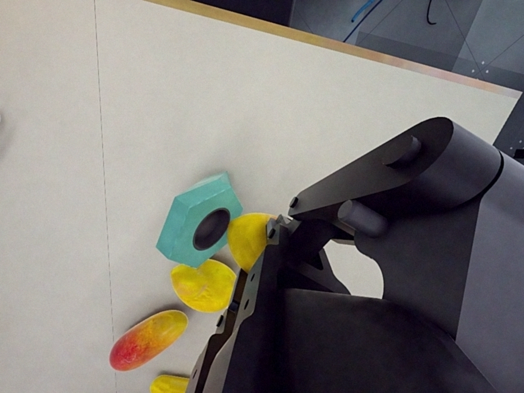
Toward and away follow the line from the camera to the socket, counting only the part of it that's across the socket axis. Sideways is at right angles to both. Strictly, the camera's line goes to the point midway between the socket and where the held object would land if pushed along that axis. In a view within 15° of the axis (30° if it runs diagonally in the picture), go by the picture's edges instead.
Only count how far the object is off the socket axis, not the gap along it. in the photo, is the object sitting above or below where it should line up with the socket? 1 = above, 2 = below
1
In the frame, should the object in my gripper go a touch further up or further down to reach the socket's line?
down
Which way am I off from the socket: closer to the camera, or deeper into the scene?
Deeper into the scene.
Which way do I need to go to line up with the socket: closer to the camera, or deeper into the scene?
Closer to the camera.
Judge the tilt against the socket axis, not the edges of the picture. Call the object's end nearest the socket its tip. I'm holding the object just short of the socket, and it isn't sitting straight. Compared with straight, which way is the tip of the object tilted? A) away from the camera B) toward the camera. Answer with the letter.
B
